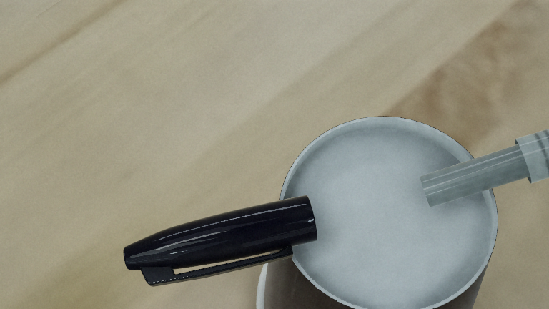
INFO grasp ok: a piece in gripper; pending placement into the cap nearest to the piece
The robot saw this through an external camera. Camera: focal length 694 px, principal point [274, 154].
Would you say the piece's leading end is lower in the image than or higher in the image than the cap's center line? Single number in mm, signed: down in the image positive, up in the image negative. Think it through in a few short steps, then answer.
Leading end at [425, 191], cap at [312, 217]
Gap along the axis ≈ 31.4 mm
Pushed straight in, it lands at [312, 216]
Its miss has a component of 1.0 px up in the image
Scale that way ≈ 3.73 px/mm
Offset = 1.0 / 3.73 = 0.3 mm
=> -0.3
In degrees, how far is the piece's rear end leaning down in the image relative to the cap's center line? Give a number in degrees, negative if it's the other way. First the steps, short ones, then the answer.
Leading end at [425, 191]
30 mm back along its center line: [536, 156]
If it were straight, that would be at [530, 168]
The difference has a component of 10.5 px up in the image
At about 3.75 px/mm, that's 10.5 / 3.75 = 2.8 mm
Its rear end leans asin(2.8 / 30) = 5° that way, so its leading end points down in the image
=> -5
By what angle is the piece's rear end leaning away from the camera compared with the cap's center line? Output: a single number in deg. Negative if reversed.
-17
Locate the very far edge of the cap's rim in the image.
[310, 218]
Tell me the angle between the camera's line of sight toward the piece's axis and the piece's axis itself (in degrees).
88
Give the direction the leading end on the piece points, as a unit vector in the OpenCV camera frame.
[-0.92, 0.32, 0.23]
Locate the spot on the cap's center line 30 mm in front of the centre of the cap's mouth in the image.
[418, 194]
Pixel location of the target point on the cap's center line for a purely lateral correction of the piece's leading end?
[423, 193]
